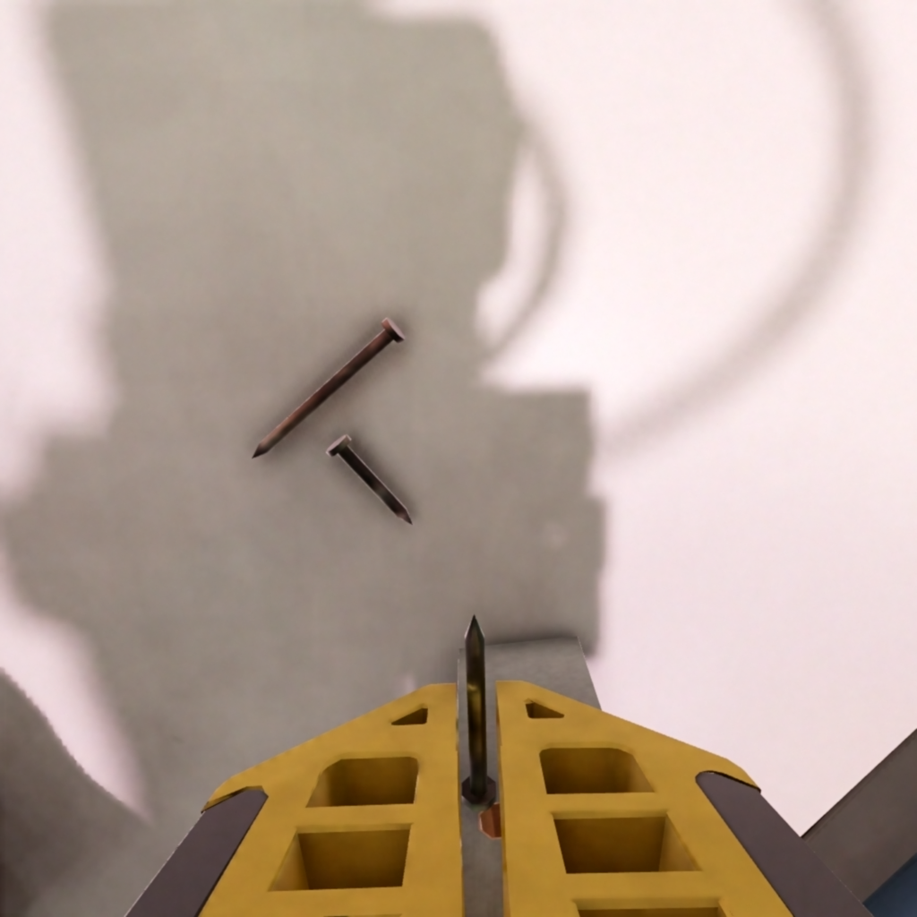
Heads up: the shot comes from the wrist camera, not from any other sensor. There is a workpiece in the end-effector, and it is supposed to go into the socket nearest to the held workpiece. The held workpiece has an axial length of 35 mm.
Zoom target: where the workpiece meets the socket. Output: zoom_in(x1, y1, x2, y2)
zoom_in(350, 607, 660, 917)
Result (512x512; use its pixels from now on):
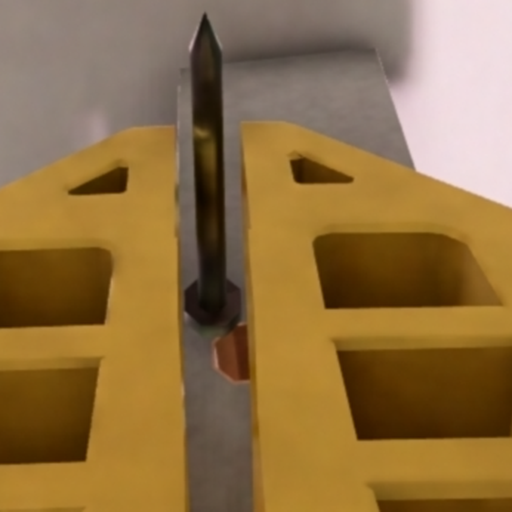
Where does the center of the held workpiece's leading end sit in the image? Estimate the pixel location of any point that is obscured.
[213, 311]
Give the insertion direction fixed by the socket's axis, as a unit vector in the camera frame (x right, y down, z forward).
[0.12, 0.95, 0.27]
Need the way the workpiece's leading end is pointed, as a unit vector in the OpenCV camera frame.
[0.03, 0.94, 0.35]
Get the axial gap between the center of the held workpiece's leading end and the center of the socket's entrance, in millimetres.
7.3
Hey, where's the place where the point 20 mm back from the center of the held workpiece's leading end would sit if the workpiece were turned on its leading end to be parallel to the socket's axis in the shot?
[188, 138]
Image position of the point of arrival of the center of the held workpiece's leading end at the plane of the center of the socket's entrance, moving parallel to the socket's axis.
[221, 368]
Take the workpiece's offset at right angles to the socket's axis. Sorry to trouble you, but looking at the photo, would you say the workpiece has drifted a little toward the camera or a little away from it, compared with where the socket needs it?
toward
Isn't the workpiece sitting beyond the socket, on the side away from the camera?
No
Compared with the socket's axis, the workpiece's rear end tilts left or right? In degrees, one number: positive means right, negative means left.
5
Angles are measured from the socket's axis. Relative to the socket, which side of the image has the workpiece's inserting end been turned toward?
Left
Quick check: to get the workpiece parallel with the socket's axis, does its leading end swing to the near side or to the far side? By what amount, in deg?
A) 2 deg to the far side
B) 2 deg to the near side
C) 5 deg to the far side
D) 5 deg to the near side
D
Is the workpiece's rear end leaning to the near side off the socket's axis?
Yes
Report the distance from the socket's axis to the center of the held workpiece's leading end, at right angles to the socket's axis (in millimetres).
3.1
